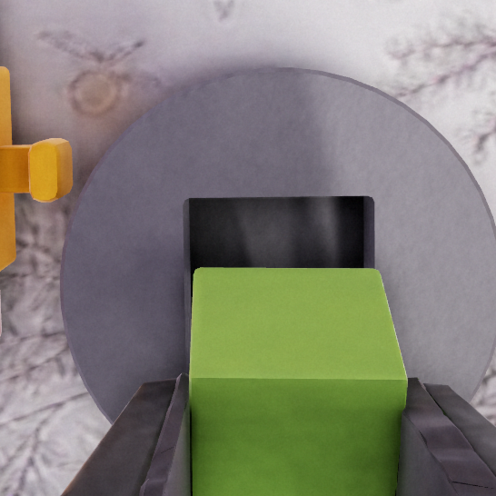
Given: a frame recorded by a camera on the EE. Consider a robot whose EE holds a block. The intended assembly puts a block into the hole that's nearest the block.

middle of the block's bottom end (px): (283, 342)
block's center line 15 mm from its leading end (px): (290, 410)
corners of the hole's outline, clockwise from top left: (182, 198), (374, 195), (374, 383), (186, 383)
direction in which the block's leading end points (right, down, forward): [0.03, -0.46, 0.89]
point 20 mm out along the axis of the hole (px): (283, 321)
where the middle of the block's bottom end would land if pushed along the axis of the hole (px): (282, 332)
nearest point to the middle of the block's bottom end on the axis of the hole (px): (280, 299)

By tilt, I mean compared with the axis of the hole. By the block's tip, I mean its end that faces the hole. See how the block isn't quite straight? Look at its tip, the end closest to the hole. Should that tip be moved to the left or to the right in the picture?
Right

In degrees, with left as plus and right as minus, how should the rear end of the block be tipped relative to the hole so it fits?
+2°

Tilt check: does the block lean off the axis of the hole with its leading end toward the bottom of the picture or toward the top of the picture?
up

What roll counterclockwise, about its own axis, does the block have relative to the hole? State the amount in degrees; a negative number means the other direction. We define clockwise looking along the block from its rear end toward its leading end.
-1

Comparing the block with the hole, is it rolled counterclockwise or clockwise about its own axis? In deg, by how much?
1 deg clockwise

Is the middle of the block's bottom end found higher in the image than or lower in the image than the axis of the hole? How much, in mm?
6.1 mm lower

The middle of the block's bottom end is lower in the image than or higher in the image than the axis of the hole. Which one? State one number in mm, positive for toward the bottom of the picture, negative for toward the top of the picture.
6.1

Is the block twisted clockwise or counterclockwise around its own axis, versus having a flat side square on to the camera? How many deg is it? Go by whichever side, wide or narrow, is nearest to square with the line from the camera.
6 deg clockwise
